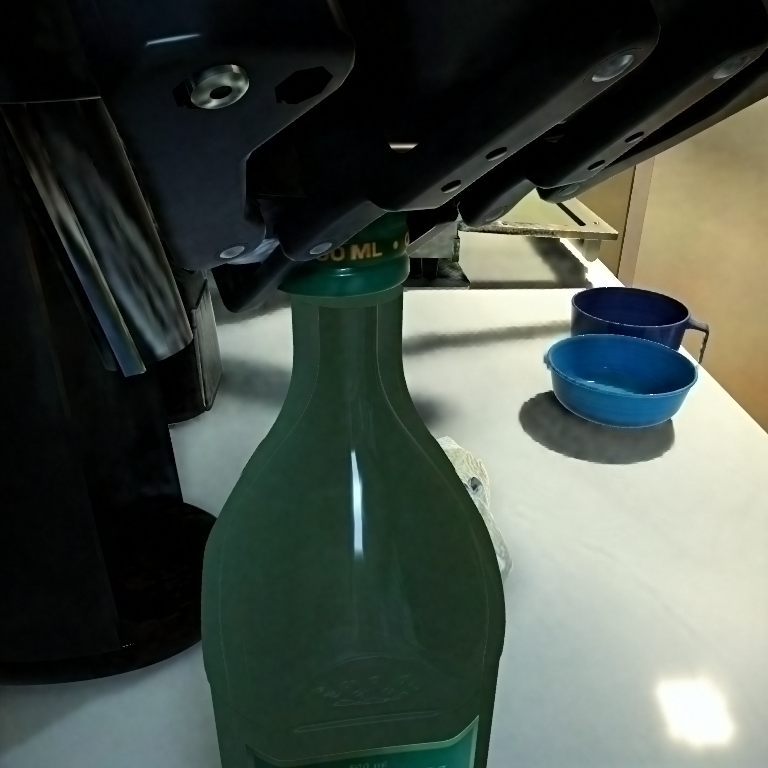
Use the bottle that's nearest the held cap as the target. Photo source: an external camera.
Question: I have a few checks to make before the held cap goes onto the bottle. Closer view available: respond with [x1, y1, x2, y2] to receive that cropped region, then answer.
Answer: [210, 190, 430, 410]
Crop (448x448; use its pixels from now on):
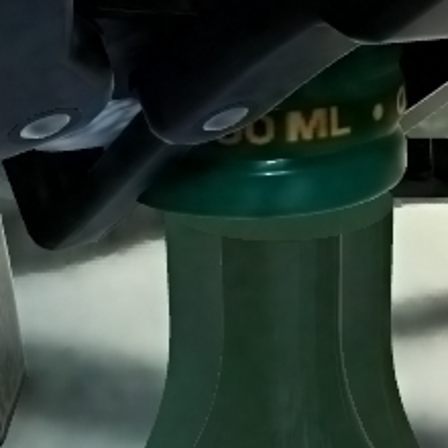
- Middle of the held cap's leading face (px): x=262, y=181
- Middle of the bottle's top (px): x=279, y=199
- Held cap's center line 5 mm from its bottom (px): x=259, y=135
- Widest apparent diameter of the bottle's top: 231 px
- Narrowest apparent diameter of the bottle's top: 77 px
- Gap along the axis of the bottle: 2.8 mm
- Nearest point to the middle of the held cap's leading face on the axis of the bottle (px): x=279, y=175
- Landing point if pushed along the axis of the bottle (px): x=262, y=206

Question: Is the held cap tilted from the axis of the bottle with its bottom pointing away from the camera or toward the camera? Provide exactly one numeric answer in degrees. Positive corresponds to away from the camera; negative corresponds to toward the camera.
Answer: -4

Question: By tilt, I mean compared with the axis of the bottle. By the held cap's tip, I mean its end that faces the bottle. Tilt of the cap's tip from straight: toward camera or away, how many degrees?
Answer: Toward, 4°

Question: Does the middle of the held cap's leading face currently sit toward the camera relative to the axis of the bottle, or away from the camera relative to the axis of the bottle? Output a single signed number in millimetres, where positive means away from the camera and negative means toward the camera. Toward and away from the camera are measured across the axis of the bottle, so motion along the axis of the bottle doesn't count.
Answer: -2.0

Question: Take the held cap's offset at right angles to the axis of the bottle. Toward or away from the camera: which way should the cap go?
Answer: Away from the camera
